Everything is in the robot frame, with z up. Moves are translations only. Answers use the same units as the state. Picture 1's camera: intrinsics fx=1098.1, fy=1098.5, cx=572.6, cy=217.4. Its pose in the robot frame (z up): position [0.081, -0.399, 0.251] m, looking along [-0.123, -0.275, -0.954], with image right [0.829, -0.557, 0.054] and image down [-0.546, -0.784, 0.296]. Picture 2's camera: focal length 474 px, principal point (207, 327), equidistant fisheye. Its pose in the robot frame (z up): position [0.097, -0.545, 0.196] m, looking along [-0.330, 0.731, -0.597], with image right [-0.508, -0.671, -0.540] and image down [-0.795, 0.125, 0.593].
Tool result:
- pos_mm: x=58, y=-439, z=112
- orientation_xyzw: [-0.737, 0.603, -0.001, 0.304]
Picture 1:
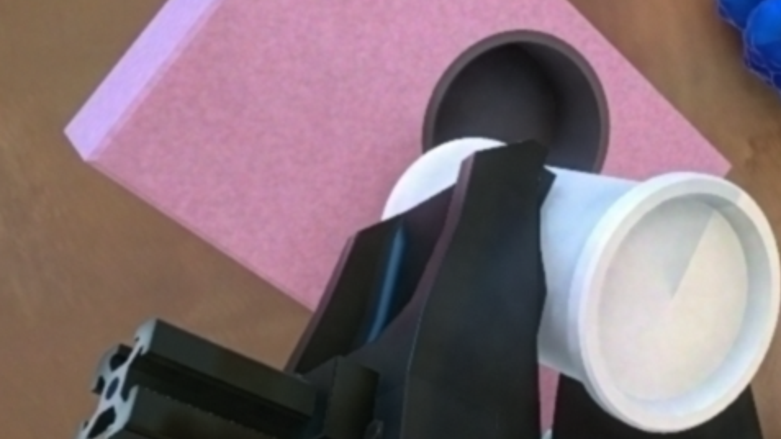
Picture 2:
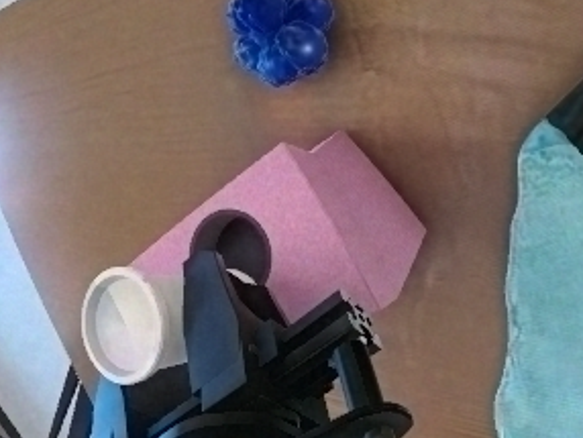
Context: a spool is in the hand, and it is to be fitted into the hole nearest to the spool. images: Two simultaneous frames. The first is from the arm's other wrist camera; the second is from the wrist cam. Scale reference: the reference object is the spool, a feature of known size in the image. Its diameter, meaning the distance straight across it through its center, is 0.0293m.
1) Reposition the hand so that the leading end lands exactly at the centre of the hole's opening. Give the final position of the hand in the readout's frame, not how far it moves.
x=70, y=-434, z=93
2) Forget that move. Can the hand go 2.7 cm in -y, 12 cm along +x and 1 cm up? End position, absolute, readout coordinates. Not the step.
x=178, y=-466, z=122
